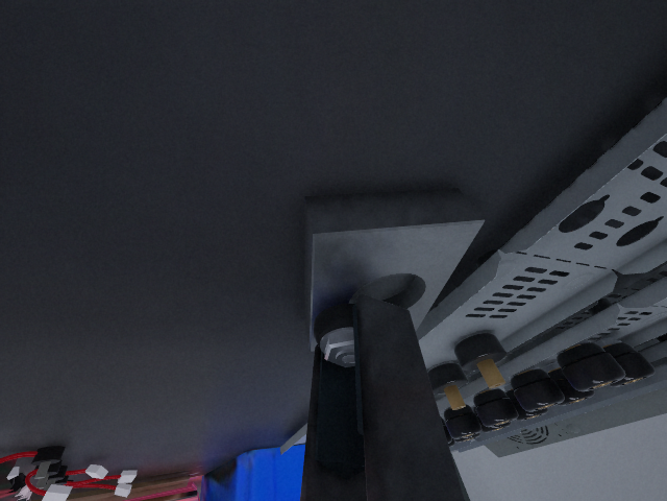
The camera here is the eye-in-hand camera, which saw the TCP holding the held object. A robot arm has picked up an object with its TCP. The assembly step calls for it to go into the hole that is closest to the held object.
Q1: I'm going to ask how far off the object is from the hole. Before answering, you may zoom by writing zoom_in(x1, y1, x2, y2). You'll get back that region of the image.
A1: zoom_in(220, 220, 450, 450)
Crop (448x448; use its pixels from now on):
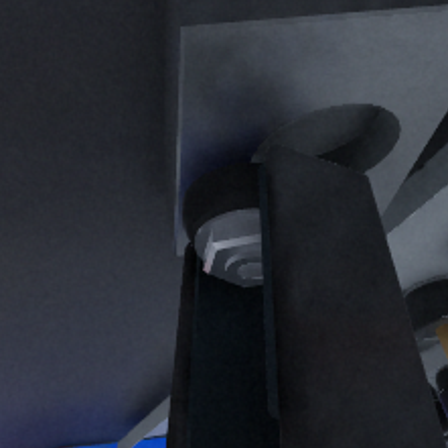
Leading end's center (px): (250, 204)
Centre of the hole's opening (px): (325, 152)
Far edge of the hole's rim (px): (331, 187)
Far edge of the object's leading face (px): (263, 239)
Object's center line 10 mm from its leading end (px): (253, 247)
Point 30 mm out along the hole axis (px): (380, 295)
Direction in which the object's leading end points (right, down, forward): [-0.01, -0.67, 0.74]
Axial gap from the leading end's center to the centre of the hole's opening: 4 mm
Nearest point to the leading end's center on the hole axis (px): (332, 170)
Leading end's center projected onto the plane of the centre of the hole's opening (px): (246, 187)
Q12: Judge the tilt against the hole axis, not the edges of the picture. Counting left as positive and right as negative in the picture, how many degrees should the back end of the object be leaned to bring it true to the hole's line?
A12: -9°
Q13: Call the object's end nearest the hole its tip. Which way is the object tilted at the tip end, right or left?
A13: Right
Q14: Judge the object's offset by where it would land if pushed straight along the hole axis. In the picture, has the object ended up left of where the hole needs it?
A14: Yes
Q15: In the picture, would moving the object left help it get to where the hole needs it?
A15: No
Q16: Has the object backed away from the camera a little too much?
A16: Yes
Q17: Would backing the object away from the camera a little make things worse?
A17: Yes
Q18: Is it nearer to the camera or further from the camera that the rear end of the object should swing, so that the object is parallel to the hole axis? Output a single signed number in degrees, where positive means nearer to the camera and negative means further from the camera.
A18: -8
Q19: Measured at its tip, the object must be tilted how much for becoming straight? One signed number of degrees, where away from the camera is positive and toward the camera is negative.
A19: -8°
